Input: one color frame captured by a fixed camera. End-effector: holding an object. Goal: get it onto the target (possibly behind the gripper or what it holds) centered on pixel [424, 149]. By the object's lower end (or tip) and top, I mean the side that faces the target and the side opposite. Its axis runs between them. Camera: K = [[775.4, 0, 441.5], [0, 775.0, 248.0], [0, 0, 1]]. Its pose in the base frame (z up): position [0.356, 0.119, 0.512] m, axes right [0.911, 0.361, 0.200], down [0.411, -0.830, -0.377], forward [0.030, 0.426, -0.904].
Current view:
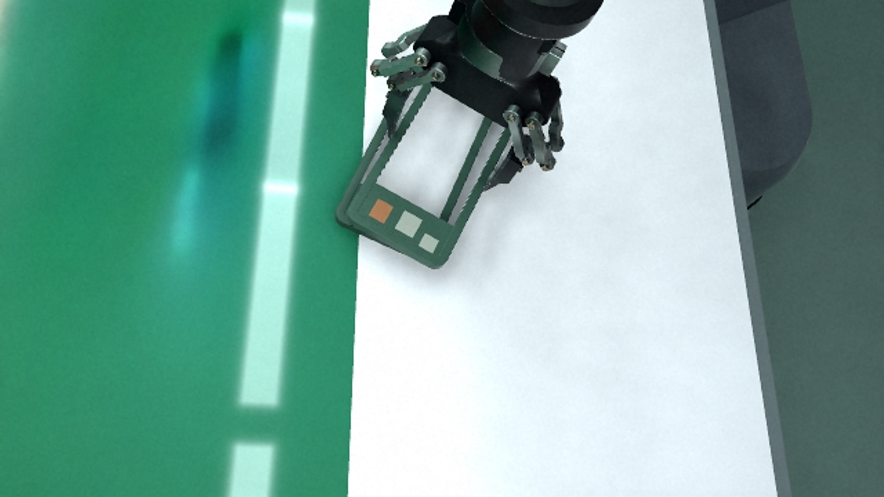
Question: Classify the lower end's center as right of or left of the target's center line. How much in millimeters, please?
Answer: Right, 13.6 mm
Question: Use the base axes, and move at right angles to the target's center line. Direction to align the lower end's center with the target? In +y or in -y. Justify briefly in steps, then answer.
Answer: Move right ≈ -13.6 mm, along [1.00, 0.06, 0.00]
Move away from the camera ≈ 9.3 mm, along [-0.06, 1.00, 0.00]
y: -13.6 × 0.06 + 9.3 × 1.0 = 8.5 mm
So: +y
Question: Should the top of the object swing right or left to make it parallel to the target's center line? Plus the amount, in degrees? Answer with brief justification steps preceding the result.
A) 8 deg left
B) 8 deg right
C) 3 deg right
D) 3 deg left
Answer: Lower end at (440, 158)
10 mm back along its center line: (444, 151)
If it were straight, that would be at (443, 151)
The difference has a component of 0.8 px right
At about 1.38 px/mm, that's 0.8 / 1.38 = 0.6 mm
Its top leans asin(0.6 / 10) = 3° that way, so its lower end points left
So: D
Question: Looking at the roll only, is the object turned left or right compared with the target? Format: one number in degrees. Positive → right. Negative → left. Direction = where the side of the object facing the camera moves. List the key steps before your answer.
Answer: Across its lower end, its midline runs from (394, 132) to (486, 183)
Matched to the target, that would run from (393, 135) to (487, 181)
So it's rolled about 4° left
So: -4
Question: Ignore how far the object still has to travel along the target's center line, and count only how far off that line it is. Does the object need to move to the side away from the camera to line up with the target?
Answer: Yes
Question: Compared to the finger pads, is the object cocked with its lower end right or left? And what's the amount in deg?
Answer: Can't tell exactly from this view: somewhere between 28 deg left and 5 deg right. A closer look or another angle would help.
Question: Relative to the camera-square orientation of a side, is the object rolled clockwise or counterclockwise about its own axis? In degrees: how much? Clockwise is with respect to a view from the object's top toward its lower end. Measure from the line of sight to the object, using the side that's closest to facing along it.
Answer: Clockwise, 1 deg
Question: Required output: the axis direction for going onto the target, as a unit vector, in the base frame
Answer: [0.00, 0.00, -1.00]
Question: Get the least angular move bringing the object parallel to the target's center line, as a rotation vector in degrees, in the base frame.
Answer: [1, -3, 0]
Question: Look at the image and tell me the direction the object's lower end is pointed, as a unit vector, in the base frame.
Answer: [-0.06, -0.02, -1.00]
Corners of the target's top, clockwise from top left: (418, 48), (506, 89), (431, 262), (331, 217)
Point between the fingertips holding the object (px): (436, 165)
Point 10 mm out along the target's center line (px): (426, 142)
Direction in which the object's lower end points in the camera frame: [-0.26, 0.37, 0.89]
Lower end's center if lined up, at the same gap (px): (427, 141)
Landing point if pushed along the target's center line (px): (437, 165)
